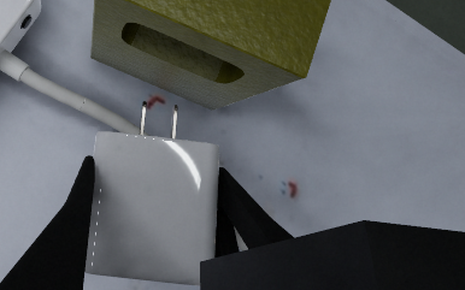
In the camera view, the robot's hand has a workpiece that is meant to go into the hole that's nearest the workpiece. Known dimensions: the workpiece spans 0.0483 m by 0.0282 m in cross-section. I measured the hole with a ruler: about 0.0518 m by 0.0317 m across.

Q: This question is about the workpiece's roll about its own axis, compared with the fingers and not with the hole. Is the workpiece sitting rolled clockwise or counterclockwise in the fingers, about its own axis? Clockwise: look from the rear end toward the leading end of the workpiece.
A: counterclockwise
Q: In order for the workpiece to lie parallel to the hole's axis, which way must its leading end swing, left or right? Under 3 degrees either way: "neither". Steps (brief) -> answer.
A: Leading end at (159, 103)
50 mm back along its center line: (148, 232)
If it were straight, that would be at (112, 222)
The difference has a component of 36.5 px right
At about 2.65 px/mm, that's 36.5 / 2.65 = 13.8 mm
Its rear end leans asin(13.8 / 50) = 16° that way, so its leading end points left
Answer: right
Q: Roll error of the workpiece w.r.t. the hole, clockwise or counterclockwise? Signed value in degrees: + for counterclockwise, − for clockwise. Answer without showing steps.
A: +6
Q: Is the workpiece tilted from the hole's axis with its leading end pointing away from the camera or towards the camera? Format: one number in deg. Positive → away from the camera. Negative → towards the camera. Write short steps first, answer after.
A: If it were straight, the workpiece would be seen about 79° from end-on
It's seen about 76° from end-on
Its rear end leans 79 - 76 = 3° towards the camera, so its leading end points away from the camera
Answer: +3
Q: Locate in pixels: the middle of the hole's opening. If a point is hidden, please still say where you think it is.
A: (179, 55)
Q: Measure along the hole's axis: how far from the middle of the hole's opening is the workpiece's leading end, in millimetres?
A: 21.2 mm
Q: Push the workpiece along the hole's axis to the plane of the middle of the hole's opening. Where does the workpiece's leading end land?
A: (178, 57)
